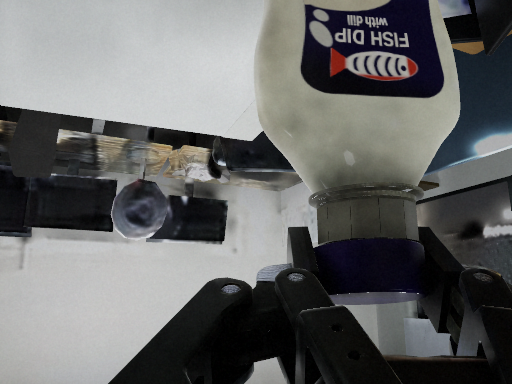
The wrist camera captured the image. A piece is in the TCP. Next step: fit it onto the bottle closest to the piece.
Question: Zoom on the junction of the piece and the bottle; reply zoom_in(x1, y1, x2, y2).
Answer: zoom_in(280, 174, 490, 384)
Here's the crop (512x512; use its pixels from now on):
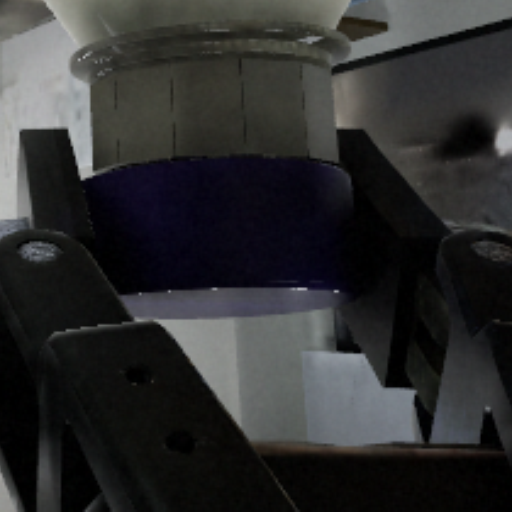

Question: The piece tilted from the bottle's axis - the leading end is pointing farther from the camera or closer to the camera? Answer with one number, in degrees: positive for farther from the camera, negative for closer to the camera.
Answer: +6

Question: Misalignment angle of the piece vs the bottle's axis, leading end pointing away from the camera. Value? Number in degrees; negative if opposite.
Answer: +6

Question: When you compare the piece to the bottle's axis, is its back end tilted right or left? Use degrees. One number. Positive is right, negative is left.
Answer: +1

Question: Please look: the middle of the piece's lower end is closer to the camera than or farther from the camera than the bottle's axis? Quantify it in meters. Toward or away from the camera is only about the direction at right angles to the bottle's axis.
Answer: Can't tell exactly from this view: somewhere between 0.0070 m closer and 0.0060 m farther. I'd look again from closer, or from another side.

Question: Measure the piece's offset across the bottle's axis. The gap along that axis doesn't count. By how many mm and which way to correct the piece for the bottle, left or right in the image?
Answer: 1.8 mm right

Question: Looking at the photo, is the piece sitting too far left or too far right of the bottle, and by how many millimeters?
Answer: Too far left, 1.8 mm

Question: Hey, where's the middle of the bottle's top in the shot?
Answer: [213, 172]

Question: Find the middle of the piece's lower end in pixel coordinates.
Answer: [202, 187]

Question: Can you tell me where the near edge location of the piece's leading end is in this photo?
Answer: [198, 154]

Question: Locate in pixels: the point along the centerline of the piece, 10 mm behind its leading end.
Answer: [207, 256]

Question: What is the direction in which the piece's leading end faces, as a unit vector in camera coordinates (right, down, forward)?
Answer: [0.00, -0.94, 0.34]

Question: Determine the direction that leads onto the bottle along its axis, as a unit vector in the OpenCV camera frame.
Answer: [0.00, -0.97, 0.24]

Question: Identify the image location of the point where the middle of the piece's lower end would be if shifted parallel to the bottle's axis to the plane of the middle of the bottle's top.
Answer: [201, 172]

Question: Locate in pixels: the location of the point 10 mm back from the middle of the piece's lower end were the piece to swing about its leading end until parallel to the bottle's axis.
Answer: [206, 257]

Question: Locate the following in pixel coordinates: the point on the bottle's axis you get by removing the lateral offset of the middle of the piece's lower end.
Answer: [214, 187]

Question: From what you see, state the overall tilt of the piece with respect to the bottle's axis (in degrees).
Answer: 6
